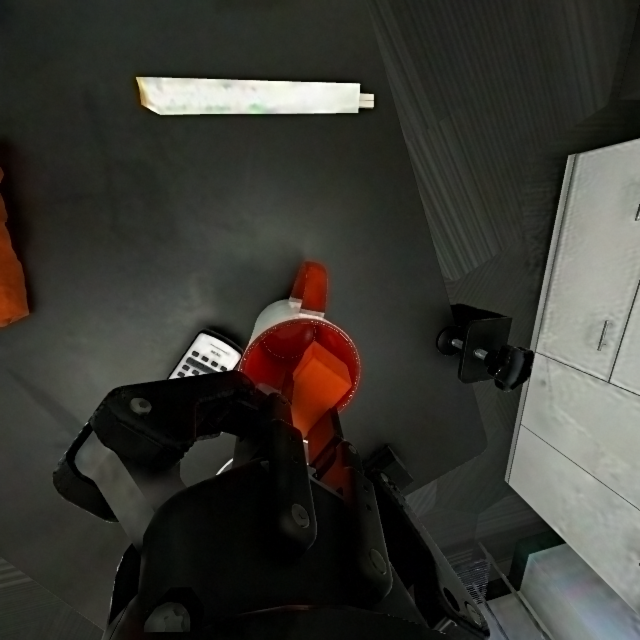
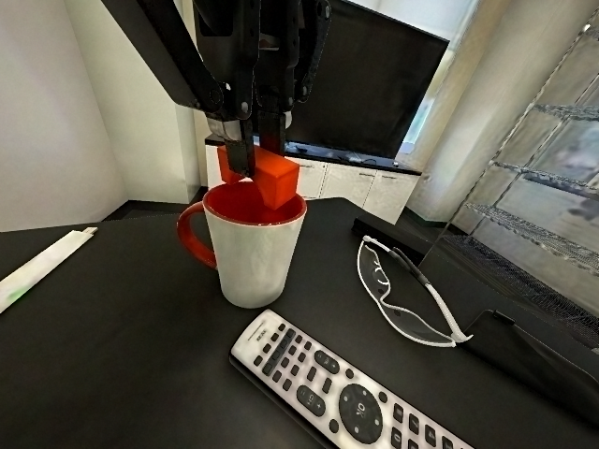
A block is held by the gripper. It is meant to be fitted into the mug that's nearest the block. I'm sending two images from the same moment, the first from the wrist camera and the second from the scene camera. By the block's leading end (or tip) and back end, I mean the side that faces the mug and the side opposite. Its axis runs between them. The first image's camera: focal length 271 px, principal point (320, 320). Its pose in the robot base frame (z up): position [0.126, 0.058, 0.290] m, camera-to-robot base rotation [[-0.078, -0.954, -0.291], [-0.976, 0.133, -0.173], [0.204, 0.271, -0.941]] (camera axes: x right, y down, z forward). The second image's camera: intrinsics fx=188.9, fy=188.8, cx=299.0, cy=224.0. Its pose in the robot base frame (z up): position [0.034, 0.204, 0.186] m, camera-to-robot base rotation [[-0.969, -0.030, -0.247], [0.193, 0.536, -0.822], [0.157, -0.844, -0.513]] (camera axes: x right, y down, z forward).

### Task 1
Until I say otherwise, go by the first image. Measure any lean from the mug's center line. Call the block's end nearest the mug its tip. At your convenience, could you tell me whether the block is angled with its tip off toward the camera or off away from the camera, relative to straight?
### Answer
Away
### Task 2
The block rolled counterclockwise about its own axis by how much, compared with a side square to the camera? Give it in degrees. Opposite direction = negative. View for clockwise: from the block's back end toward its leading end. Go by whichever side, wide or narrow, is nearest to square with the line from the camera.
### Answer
-32
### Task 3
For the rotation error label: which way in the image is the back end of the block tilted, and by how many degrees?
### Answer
Left, 11°
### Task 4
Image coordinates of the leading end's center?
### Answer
(303, 384)
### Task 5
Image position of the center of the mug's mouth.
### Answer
(302, 377)
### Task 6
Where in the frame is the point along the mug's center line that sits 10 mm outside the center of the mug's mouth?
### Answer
(304, 384)
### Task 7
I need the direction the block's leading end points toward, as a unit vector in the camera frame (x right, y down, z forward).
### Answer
[-0.01, -0.24, 0.97]
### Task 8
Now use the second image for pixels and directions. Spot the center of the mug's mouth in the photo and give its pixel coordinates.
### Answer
(258, 198)
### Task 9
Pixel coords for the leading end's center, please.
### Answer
(258, 188)
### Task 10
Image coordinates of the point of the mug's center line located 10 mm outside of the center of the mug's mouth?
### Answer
(258, 187)
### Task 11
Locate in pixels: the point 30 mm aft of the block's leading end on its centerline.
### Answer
(258, 155)
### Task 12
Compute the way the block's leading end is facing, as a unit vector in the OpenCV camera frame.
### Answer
[-0.14, 0.72, 0.68]
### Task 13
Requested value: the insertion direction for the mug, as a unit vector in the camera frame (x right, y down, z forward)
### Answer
[-0.16, 0.84, 0.51]
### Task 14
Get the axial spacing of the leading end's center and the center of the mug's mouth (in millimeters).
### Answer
10 mm
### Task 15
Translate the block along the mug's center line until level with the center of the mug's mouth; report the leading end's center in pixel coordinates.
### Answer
(258, 198)
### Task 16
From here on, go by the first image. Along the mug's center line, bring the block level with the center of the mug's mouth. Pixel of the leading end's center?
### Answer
(301, 377)
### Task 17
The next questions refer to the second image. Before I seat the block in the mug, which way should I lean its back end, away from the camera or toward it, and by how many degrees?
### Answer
Away from the camera, by 11 degrees.
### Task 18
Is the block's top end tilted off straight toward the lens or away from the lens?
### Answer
Toward the lens, 11 degrees.
